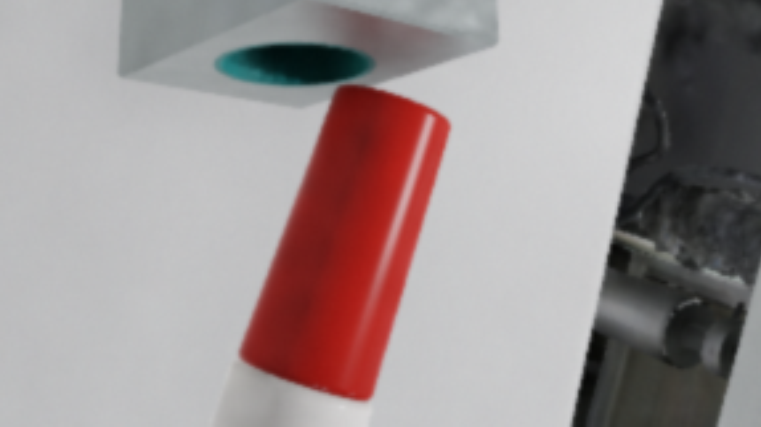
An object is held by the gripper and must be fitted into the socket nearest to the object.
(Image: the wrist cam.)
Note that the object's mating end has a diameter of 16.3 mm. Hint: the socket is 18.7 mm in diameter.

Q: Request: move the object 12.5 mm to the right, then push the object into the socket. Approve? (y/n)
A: No. That move goes the wrong way. Swing the object's back end 19 deg to the right and 4 deg toward the viewer, pivoting on its leading end. Move the object 12.5 mm to the left. Then guide it straight in.
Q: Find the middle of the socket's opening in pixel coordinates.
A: (295, 65)
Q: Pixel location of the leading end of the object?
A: (394, 104)
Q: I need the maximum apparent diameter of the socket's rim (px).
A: 148
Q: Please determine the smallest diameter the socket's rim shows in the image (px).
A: 41
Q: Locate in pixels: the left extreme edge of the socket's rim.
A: (221, 66)
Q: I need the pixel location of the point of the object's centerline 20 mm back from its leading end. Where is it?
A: (343, 257)
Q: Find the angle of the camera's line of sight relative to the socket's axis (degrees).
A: 74
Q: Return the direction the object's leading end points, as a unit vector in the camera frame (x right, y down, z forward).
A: [0.30, -0.92, 0.23]
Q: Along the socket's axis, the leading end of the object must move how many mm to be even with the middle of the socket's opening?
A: 5.3 mm
